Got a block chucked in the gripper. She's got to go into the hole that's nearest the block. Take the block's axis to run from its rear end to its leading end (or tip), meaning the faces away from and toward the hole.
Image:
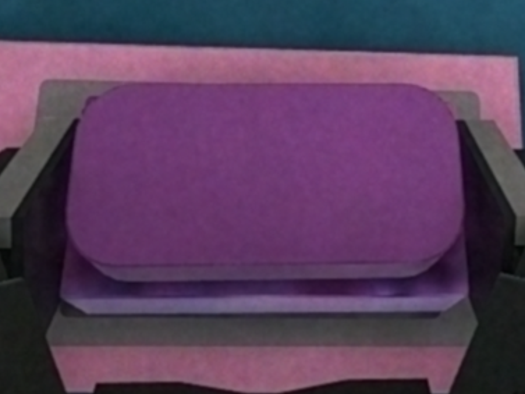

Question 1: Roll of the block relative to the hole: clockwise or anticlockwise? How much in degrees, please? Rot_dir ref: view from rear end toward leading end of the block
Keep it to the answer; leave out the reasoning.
Anticlockwise, 1°

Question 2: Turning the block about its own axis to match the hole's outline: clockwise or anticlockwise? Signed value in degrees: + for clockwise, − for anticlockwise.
+1

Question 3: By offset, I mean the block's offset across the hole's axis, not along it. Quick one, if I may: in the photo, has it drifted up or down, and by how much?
Down, 1.5 mm

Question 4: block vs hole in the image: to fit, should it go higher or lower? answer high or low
high

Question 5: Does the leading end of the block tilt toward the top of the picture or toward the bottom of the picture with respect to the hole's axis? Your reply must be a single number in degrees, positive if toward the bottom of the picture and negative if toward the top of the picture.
+11

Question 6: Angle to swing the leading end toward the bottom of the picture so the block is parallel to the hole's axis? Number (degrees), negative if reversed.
-11
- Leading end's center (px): [271, 219]
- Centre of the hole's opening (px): [257, 210]
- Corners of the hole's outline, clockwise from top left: [82, 104], [437, 113], [441, 321], [58, 317]
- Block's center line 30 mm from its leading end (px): [273, 178]

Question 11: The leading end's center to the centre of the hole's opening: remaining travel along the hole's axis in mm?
Unclear from nearly end-on: about 1 to 19 mm. A side view would help.
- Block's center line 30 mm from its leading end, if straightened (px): [272, 220]
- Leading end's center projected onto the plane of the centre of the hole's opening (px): [271, 219]
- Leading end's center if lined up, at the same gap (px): [257, 210]
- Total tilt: 11°
